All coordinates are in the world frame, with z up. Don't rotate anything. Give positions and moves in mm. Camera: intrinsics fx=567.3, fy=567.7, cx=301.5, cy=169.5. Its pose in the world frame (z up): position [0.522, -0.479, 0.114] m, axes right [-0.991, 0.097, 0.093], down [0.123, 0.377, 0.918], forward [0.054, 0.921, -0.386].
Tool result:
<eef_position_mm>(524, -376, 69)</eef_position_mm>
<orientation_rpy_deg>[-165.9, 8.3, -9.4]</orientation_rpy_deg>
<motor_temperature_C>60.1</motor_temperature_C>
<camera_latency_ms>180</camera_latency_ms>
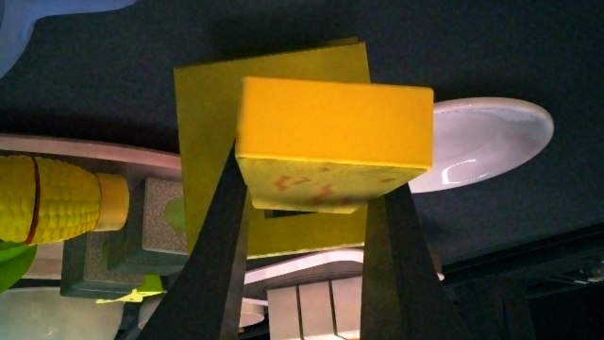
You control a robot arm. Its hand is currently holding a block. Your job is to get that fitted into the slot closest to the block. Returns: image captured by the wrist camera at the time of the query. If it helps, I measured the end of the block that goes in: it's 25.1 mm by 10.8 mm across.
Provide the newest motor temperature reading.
60.1 C

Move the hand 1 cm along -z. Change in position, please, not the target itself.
(0, 0, -10)

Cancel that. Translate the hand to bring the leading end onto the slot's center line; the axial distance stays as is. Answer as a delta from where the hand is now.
(-1, 0, -1)
